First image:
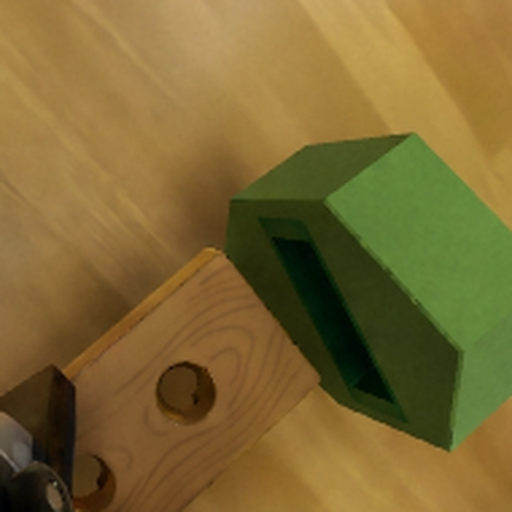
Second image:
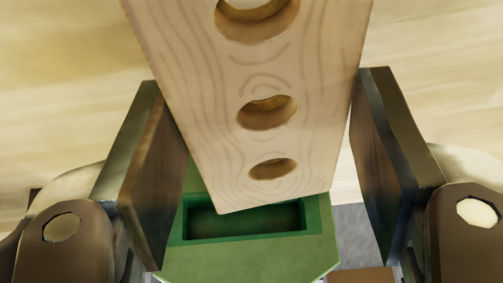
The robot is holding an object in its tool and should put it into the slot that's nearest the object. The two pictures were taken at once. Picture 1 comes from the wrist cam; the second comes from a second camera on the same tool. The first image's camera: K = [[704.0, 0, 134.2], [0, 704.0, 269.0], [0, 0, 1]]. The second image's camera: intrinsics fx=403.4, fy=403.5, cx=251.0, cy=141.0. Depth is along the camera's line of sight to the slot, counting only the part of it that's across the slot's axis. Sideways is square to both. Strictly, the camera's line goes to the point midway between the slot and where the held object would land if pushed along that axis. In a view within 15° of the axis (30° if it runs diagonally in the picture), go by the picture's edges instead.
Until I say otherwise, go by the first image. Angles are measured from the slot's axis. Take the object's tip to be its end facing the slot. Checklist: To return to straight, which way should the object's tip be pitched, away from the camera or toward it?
The tip should be pitched 6° away from the camera.
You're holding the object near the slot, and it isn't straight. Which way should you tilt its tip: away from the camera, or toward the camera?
away
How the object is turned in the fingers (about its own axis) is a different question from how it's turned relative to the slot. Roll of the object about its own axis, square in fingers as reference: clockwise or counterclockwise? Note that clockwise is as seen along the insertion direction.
counterclockwise
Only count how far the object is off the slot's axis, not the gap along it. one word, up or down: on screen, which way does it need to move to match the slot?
down
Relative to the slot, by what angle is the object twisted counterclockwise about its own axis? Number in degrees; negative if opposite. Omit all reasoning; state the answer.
6
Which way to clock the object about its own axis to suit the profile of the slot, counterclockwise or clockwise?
clockwise
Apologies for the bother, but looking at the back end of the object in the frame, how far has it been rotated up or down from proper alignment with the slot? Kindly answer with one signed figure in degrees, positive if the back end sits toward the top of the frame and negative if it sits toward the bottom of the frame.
-4°
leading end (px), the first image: [268, 309]
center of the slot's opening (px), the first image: [332, 320]
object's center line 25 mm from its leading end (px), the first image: [191, 379]
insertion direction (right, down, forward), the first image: [0.79, -0.56, 0.25]
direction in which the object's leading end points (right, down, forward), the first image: [0.75, -0.64, 0.16]
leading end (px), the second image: [272, 192]
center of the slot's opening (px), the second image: [244, 215]
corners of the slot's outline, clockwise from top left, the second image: [182, 197], [302, 191], [308, 232], [182, 240]
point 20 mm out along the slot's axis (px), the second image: [245, 198]
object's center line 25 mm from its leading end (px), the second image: [269, 160]
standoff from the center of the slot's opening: 11 mm
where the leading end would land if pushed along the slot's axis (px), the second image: [270, 201]
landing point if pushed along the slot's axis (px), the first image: [303, 283]
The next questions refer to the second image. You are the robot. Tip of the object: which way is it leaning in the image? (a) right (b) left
a
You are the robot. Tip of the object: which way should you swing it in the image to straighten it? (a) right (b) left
b
